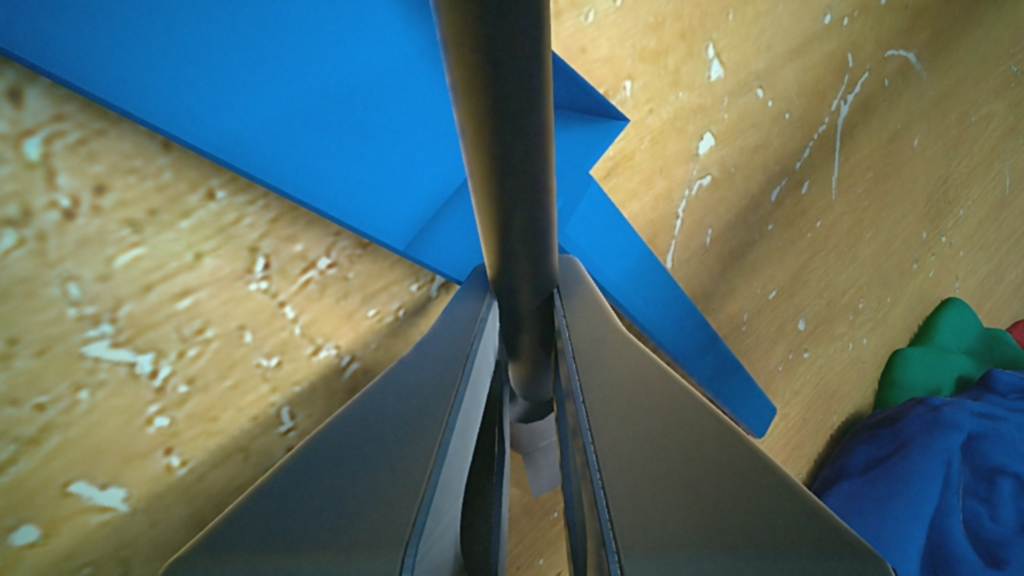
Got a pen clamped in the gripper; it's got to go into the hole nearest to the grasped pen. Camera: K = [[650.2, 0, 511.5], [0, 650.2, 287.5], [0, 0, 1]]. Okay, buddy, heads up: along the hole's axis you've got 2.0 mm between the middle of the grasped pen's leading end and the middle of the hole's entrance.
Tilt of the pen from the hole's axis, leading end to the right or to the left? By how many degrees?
left, 1°
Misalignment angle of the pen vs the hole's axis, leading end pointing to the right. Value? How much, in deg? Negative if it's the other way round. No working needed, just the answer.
-1
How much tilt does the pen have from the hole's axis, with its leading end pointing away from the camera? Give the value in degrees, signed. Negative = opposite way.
17
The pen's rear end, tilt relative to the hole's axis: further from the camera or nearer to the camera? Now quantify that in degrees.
nearer, 17°
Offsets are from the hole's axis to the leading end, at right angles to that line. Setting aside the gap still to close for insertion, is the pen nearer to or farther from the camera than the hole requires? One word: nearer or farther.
farther
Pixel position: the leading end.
(536, 380)
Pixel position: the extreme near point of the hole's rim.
(533, 423)
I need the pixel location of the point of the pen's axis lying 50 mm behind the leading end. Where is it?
(521, 253)
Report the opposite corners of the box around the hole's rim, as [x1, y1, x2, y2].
[493, 367, 561, 423]
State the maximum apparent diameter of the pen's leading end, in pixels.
51 px
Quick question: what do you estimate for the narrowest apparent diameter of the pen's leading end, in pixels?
47 px
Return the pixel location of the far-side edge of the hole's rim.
(522, 368)
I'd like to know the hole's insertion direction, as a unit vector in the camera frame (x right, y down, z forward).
[0.15, 0.71, 0.69]
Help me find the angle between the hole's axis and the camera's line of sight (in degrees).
37°
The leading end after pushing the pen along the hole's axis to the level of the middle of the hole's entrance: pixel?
(537, 385)
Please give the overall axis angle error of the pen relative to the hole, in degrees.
17°
